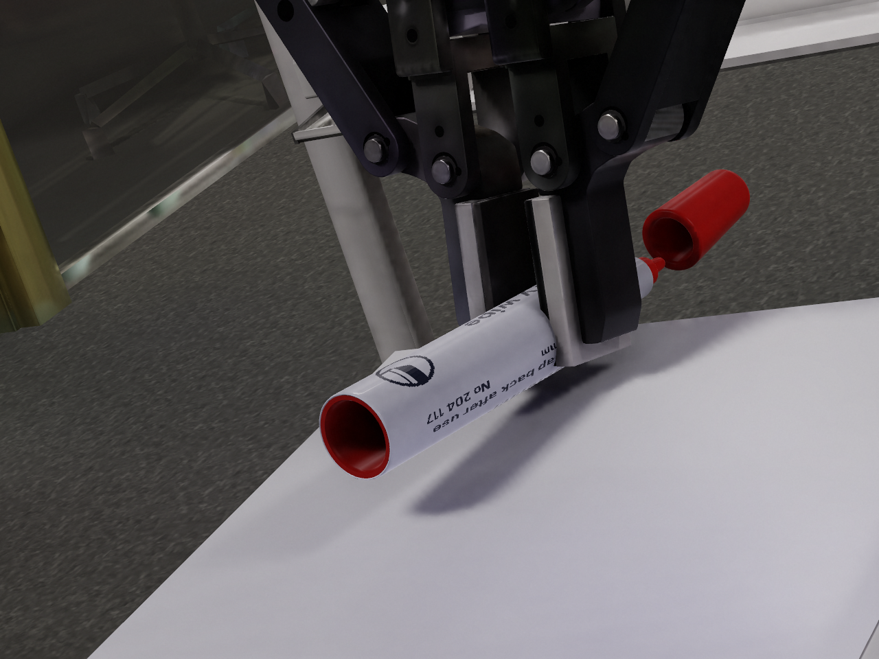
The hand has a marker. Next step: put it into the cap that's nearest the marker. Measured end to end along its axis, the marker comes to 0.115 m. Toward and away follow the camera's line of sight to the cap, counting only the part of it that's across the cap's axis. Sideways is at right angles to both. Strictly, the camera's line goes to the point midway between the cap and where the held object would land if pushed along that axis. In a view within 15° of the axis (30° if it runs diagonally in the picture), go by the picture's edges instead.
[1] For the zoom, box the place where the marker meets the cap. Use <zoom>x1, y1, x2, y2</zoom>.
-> <zoom>640, 190, 740, 290</zoom>
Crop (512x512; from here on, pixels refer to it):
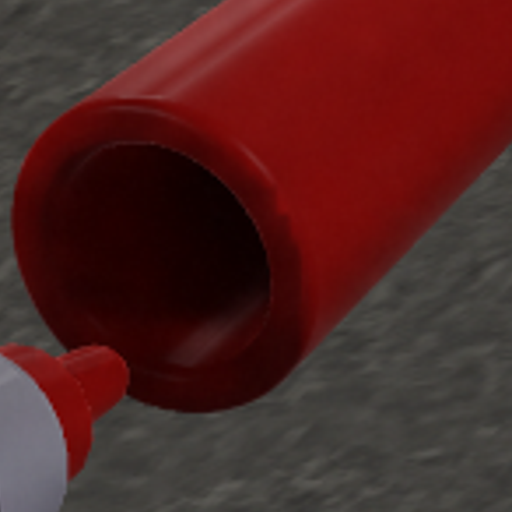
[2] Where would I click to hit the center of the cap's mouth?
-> (154, 262)
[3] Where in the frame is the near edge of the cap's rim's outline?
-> (229, 198)
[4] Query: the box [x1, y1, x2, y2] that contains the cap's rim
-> [45, 148, 265, 376]
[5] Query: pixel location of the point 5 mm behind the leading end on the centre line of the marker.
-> (66, 395)
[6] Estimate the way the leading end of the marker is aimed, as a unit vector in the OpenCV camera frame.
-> [0.61, -0.33, 0.72]
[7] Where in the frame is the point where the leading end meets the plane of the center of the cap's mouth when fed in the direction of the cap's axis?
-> (180, 313)
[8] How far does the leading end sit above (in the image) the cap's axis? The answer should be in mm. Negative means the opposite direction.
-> -2.5
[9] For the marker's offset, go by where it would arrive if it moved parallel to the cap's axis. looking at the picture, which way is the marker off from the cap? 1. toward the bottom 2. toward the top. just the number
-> 1
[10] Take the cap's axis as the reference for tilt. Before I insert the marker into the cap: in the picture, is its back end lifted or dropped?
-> Lifted
